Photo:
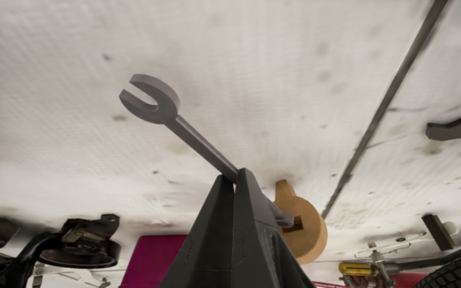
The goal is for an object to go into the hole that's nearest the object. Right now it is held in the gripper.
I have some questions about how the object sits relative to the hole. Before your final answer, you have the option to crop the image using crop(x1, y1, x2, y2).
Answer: crop(240, 170, 340, 270)
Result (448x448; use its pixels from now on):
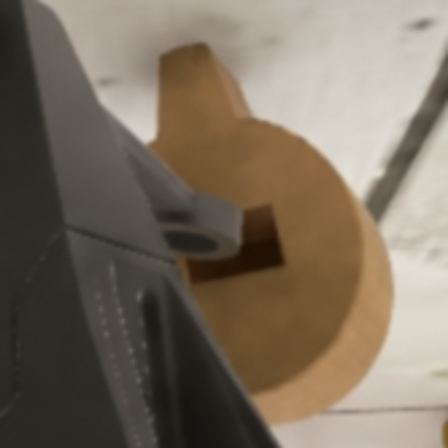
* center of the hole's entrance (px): [216, 247]
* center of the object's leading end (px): [207, 243]
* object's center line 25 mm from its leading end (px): [146, 188]
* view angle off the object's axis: 29°
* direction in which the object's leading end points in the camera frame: [0.54, 0.56, 0.62]
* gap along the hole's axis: 0.009 m
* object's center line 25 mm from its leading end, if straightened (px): [151, 193]
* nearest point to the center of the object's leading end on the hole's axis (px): [199, 232]
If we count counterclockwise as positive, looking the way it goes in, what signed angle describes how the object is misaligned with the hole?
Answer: -13°
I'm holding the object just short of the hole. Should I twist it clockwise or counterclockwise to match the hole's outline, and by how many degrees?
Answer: Counterclockwise, 13 degrees.
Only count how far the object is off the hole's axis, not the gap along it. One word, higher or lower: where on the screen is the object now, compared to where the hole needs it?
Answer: lower
